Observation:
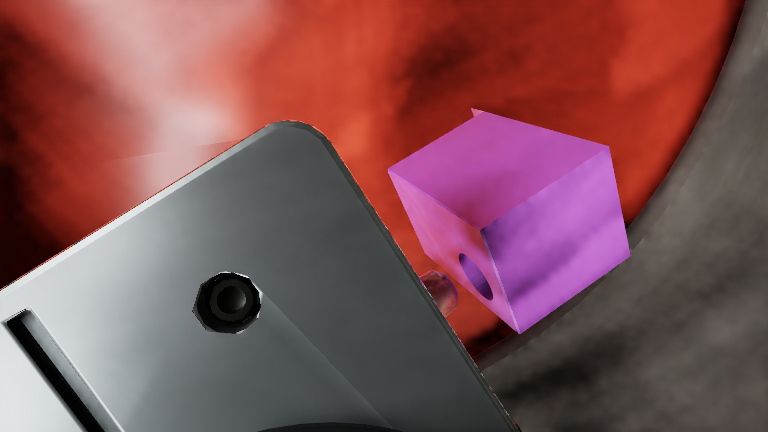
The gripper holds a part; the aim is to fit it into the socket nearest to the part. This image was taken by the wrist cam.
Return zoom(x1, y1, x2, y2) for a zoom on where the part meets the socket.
zoom(420, 220, 550, 350)
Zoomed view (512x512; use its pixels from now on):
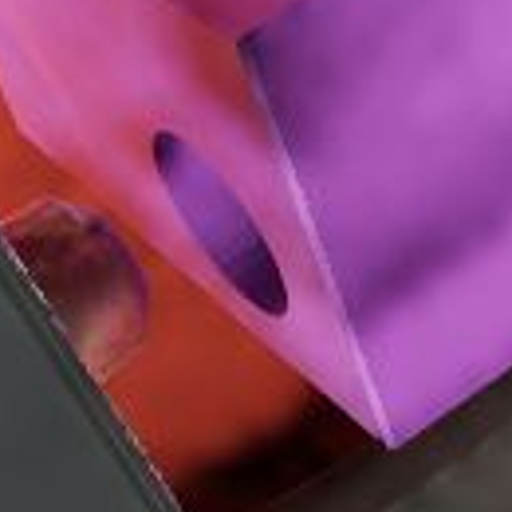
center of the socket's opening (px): [218, 223]
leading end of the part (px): [126, 249]
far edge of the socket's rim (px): [194, 238]
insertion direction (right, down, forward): [0.84, -0.52, 0.18]
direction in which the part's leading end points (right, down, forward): [0.84, -0.52, 0.16]
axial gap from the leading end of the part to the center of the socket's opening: 8 mm
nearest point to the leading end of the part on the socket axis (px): [137, 277]
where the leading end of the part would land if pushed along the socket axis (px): [207, 195]
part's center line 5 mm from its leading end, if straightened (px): [72, 285]
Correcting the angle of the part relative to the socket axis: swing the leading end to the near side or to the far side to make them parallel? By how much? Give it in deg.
1.4 degrees to the far side
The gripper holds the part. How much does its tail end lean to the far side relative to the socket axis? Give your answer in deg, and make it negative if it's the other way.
1.4
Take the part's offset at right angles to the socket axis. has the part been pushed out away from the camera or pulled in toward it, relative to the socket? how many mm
pulled in toward the camera, 2 mm
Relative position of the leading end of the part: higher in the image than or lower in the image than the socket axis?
higher
